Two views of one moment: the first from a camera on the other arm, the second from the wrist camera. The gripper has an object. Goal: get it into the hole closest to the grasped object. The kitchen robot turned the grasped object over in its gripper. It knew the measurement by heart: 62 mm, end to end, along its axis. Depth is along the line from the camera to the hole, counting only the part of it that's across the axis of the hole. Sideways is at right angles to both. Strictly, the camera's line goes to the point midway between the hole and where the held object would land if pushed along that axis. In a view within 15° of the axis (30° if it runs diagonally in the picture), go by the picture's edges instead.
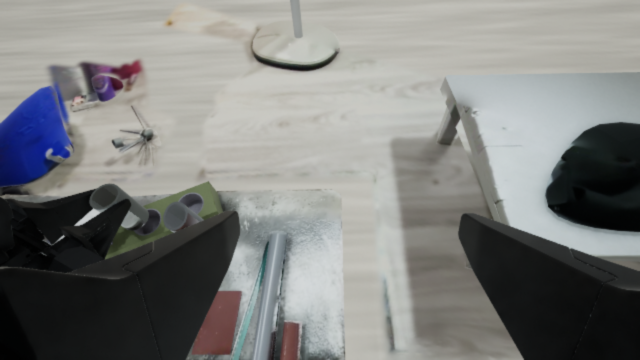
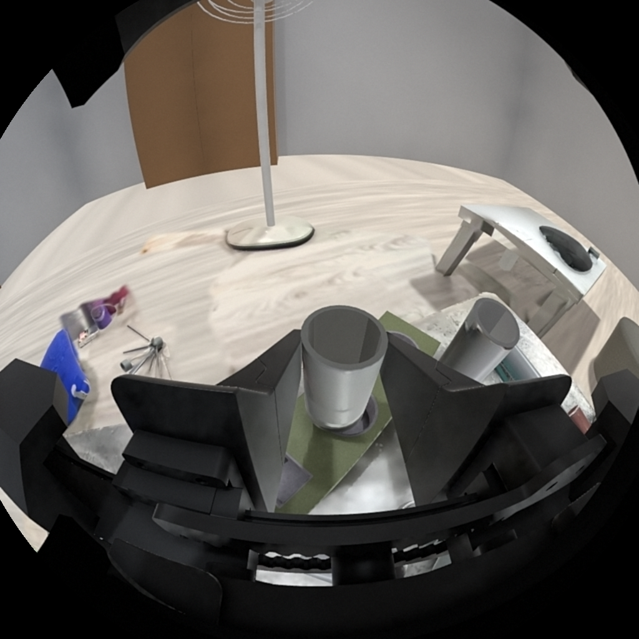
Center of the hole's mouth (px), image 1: (147, 221)
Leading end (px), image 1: (136, 218)
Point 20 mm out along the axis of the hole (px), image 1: (138, 216)
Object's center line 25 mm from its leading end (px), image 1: (124, 210)
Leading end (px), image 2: (334, 405)
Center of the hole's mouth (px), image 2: (347, 407)
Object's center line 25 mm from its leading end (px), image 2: (337, 384)
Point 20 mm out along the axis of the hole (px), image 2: (350, 393)
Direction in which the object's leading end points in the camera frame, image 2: [-0.02, 0.71, 0.70]
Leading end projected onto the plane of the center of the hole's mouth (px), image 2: (333, 412)
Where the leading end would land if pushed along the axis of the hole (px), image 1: (140, 221)
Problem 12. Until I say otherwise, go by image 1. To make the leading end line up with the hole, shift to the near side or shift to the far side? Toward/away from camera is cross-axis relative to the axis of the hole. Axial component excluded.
Near side
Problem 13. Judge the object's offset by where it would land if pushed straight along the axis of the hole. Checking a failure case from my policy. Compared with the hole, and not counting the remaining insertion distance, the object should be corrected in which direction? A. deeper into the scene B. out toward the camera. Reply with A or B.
B
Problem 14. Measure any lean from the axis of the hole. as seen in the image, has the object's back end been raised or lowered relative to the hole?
it's been raised.
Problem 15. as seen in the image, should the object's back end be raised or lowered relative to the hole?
it should be lowered.
